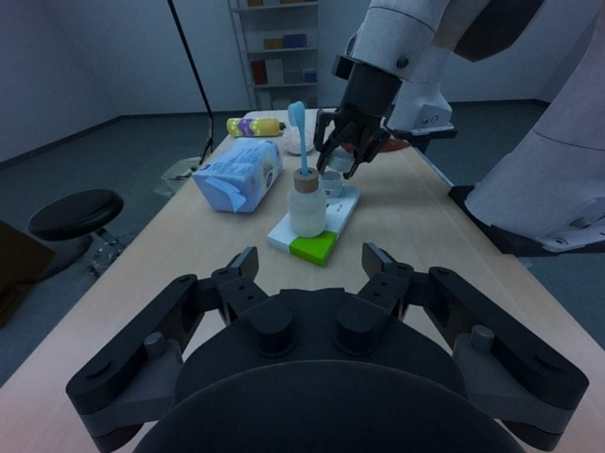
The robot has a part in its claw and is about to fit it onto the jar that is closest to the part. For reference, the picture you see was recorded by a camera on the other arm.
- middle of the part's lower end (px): (337, 165)
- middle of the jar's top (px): (330, 175)
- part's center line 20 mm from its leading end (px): (341, 155)
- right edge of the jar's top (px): (341, 176)
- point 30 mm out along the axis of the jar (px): (331, 161)
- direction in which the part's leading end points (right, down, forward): [-0.28, 0.68, 0.67]
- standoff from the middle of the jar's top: 23 mm
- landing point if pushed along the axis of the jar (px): (336, 175)
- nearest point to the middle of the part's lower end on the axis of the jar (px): (331, 165)
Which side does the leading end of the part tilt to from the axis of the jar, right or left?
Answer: left
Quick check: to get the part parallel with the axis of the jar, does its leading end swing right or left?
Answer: right
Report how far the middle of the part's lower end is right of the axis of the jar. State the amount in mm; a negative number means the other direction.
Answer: 12
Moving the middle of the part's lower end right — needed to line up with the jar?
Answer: no
